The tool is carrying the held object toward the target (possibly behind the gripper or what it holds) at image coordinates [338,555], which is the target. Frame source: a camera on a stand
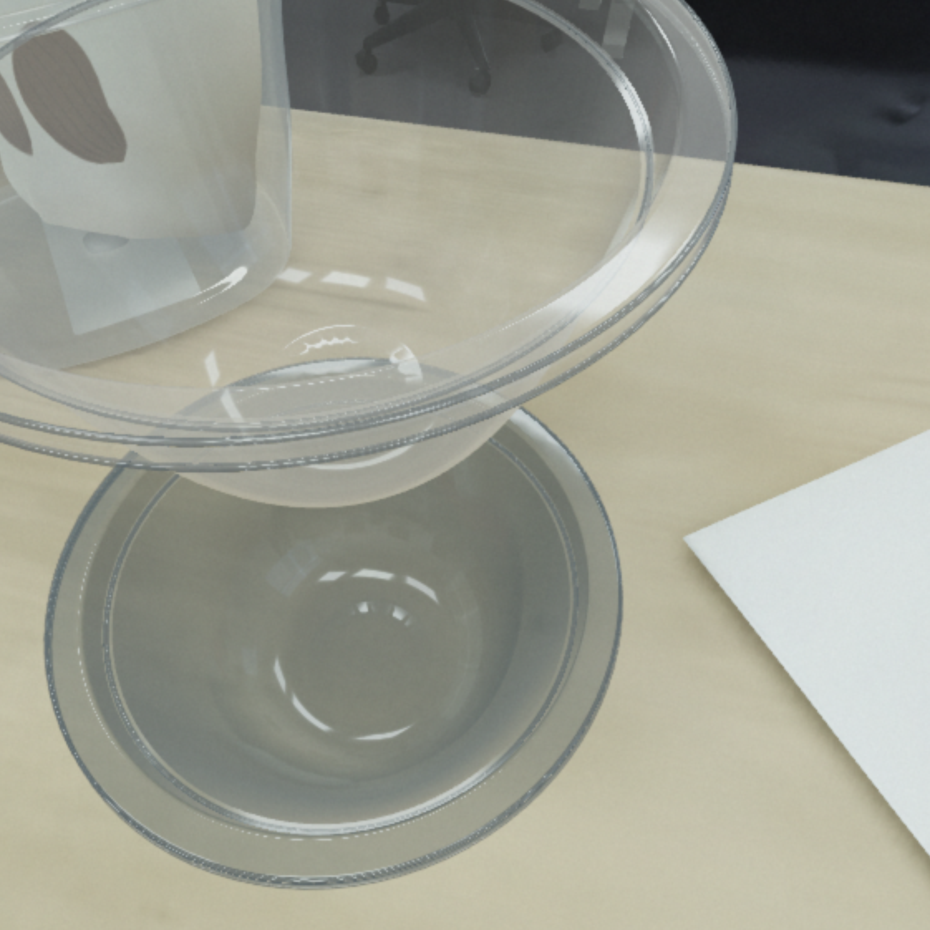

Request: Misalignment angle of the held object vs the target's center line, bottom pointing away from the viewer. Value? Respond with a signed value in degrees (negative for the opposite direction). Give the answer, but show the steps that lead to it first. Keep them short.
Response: If it were straight, the held object would be seen about 45° from end-on
It's seen about 39° from end-on
Its upper end leans 45 - 39 = 6° toward the viewer, so its bottom points away from the viewer
Final answer: 6

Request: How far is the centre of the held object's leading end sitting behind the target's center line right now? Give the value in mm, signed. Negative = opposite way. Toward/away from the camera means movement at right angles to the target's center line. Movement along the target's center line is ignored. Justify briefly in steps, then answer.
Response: Bottom at [342, 388], target at [338, 555]
Gap along the axis ≈ 8.5 mm
Pushed straight in, it lands at [348, 418]
Its miss has a component of 130.7 px away from the viewer
Scale that way ≈ 4.37 px/mm
Offset = 130.7 / 4.37 = 29.9 mm
Final answer: 29.9

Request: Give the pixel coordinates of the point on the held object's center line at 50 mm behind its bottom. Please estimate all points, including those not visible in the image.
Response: [281, 100]
